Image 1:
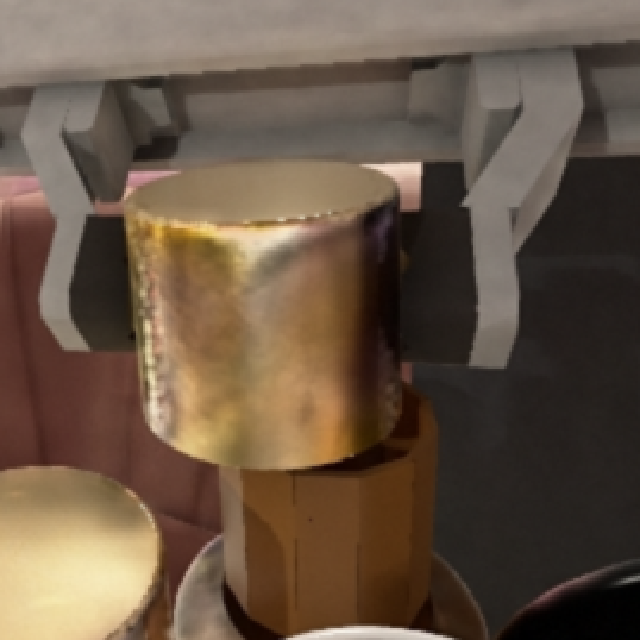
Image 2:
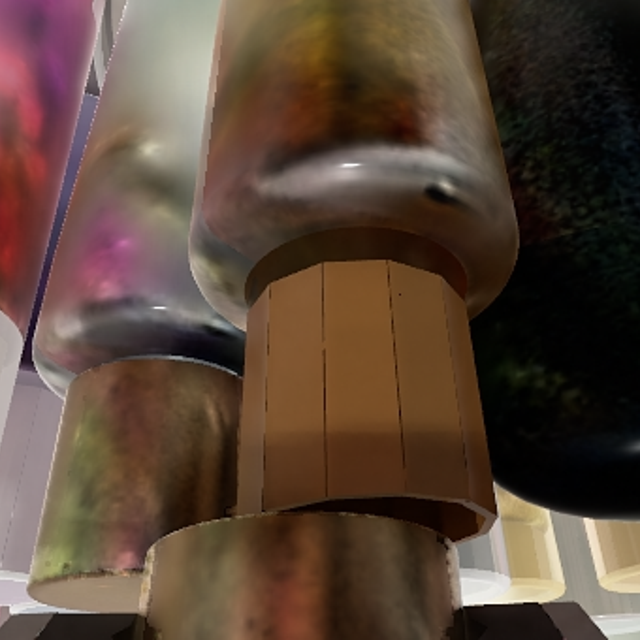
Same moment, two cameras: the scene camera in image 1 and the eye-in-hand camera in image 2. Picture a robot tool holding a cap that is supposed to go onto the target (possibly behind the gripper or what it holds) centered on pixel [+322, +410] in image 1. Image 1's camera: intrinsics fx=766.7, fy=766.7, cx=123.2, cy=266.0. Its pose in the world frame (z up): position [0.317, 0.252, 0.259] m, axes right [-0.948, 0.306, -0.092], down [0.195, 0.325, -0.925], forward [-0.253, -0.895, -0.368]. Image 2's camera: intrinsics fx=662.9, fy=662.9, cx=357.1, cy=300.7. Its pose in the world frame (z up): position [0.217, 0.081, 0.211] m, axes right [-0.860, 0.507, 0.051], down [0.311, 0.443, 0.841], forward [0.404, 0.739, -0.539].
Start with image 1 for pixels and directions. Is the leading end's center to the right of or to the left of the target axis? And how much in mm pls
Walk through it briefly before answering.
Leading end at (268, 398), target at (322, 410)
Gap along the axis ≈ 2.7 mm
Pushed straight on, it lands at (268, 413)
Its miss has a component of 54.6 px to the left
Scale that way ≈ 6.41 px/mm
Offset = 54.6 / 6.41 = 8.5 mm
So: left, 8.5 mm
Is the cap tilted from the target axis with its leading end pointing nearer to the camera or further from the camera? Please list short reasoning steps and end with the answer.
Leading end at (268, 398)
30 mm back along its center line: (259, 217)
If it were straight, that would be at (263, 220)
The difference has a component of 3.4 px further from the camera
At about 2.23 px/mm, that's 3.4 / 2.23 = 1.5 mm
Its tail end leans asin(1.5 / 30) = 3° that way, so its leading end points nearer to the camera
So: nearer
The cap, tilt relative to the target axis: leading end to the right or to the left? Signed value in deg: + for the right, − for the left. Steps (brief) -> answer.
Leading end at (268, 398)
30 mm back along its center line: (259, 217)
If it were straight, that would be at (263, 220)
The difference has a component of 4.1 px to the left
At about 6.97 px/mm, that's 4.1 / 6.97 = 0.6 mm
Its tail end leans asin(0.6 / 30) = 1° that way, so its leading end points to the right
So: 1
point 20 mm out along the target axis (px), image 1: (323, 296)
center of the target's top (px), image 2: (367, 532)
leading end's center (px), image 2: (304, 559)
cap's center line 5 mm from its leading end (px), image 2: (303, 600)
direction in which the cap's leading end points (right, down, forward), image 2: [-0.03, -0.81, 0.58]
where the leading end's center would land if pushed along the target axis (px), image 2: (304, 538)
